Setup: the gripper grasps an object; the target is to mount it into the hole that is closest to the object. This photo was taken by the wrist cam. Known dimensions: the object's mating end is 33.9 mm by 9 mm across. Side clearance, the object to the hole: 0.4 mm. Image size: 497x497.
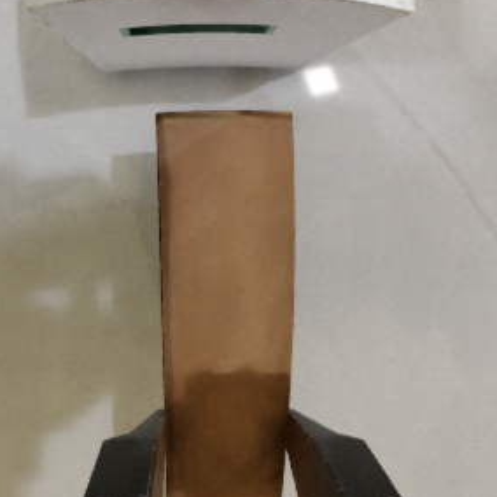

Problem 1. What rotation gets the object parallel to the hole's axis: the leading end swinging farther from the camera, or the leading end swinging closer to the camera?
closer
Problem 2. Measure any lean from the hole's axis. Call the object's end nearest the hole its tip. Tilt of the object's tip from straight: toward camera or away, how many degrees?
Away, 14°
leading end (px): (223, 112)
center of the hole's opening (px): (198, 28)
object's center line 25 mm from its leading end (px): (226, 203)
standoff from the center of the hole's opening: 24.0 mm
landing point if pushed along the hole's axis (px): (219, 27)
